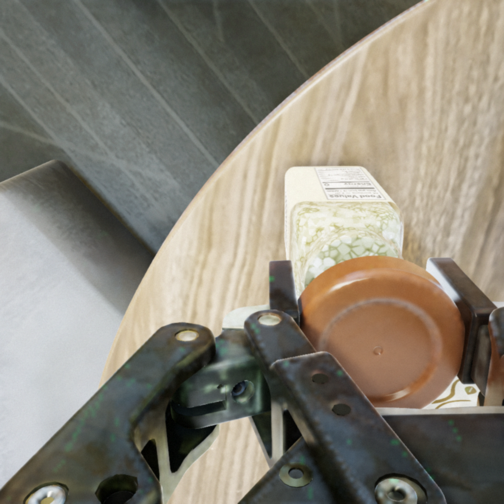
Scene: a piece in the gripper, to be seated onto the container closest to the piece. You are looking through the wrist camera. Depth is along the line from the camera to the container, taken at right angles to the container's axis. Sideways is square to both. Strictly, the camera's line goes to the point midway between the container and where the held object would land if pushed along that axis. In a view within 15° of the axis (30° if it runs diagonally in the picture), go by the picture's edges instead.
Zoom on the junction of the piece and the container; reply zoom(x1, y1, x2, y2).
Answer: zoom(194, 120, 504, 430)
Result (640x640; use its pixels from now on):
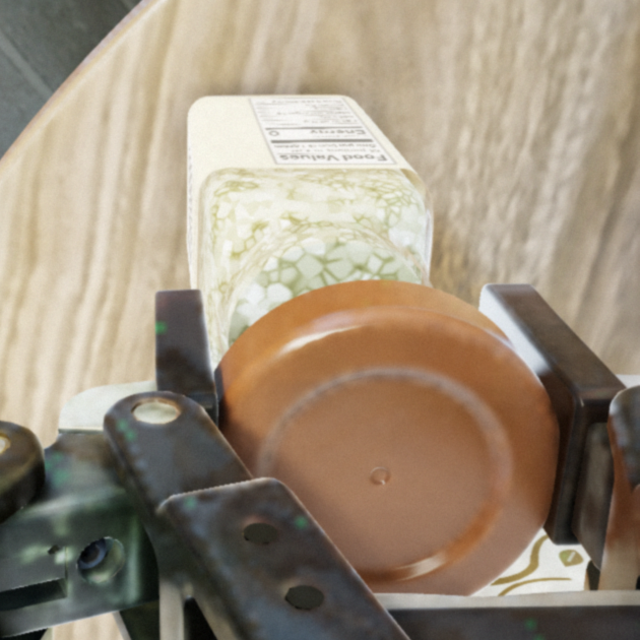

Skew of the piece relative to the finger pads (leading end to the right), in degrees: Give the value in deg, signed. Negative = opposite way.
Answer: 1

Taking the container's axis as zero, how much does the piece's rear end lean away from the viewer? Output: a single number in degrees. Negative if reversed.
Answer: -1

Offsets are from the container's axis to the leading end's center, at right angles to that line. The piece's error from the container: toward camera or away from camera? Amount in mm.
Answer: Toward camera, 2.2 mm.

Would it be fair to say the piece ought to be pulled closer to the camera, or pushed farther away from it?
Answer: pushed

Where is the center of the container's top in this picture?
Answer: (331, 342)

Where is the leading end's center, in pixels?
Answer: (364, 434)

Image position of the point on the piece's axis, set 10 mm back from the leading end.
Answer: (378, 472)

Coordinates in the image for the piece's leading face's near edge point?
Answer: (309, 288)

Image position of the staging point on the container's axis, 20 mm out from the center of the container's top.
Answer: (353, 397)

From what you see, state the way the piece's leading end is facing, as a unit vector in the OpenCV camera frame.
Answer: [0.03, -0.34, 0.94]

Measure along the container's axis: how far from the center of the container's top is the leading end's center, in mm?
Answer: 34.7 mm

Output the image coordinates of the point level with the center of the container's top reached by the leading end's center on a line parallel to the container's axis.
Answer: (325, 331)

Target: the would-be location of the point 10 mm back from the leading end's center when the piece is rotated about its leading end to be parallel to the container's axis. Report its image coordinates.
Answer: (379, 473)
